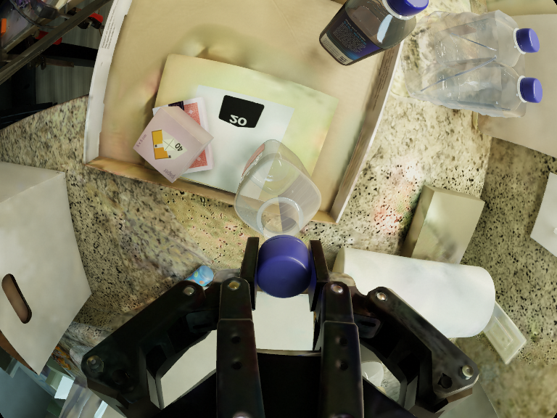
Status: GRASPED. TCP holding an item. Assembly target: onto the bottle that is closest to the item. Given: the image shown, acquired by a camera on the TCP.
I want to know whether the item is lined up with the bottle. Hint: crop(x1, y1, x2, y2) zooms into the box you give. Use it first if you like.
crop(220, 170, 340, 290)
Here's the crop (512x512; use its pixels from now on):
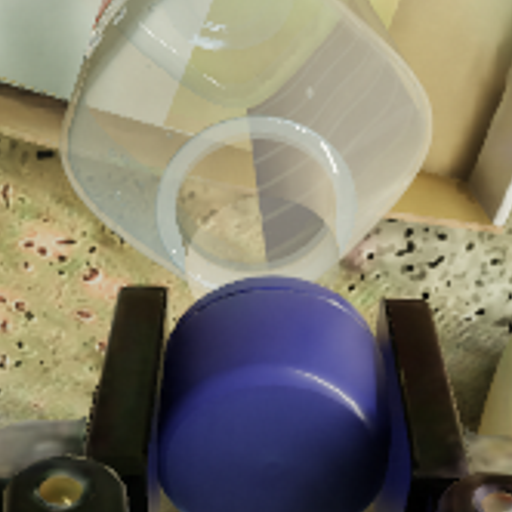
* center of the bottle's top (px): (263, 267)
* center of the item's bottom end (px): (271, 364)
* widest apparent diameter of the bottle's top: 156 px
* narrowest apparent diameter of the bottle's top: 133 px
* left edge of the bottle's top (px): (185, 276)
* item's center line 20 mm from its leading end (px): (272, 459)
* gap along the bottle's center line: 17.4 mm
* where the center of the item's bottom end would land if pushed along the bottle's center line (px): (263, 297)
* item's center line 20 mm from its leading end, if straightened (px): (282, 459)
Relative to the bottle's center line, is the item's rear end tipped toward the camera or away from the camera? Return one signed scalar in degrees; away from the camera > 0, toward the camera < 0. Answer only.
-1
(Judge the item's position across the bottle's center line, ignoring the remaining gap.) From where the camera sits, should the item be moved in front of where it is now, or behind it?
in front
